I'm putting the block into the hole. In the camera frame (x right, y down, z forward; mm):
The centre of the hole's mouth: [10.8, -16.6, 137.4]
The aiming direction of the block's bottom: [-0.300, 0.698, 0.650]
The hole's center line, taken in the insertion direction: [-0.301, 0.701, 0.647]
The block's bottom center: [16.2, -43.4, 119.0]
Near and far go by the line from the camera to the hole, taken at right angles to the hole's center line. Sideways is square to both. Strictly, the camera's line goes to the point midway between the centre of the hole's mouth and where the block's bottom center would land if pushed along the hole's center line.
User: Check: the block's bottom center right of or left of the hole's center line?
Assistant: left
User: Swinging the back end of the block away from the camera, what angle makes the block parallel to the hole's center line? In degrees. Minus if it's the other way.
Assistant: 0
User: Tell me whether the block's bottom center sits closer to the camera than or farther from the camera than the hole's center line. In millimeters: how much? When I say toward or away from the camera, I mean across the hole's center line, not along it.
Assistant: 3 mm farther
